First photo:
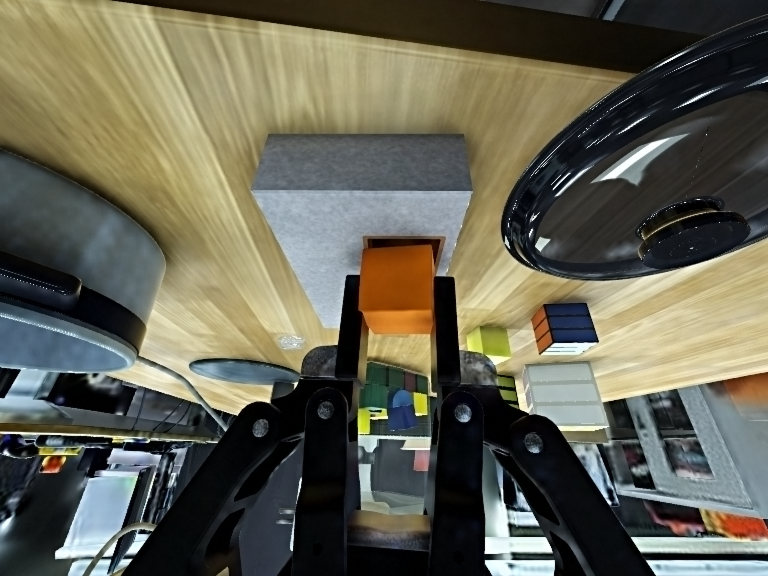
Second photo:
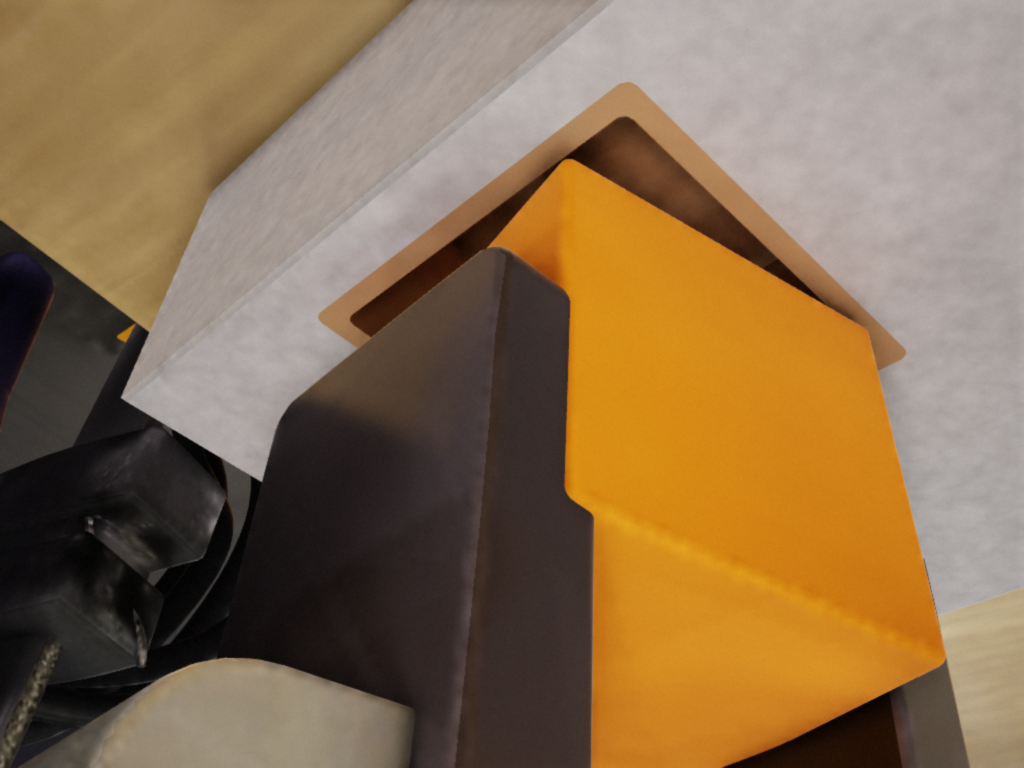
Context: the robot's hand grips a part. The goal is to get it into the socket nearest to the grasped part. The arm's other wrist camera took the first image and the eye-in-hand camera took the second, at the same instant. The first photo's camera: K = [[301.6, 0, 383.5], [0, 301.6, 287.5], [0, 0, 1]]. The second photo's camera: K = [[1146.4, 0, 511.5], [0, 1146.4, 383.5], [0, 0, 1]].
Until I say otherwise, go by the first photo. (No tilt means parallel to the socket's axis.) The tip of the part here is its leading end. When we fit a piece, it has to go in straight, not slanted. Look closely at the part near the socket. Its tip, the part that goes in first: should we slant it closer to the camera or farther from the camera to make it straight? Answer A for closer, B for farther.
B

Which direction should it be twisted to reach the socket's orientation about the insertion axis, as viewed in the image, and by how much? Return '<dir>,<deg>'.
clockwise,11

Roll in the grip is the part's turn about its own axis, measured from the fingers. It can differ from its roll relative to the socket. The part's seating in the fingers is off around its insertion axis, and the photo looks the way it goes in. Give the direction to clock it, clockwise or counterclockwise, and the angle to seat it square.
clockwise, 9°

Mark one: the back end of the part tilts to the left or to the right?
left
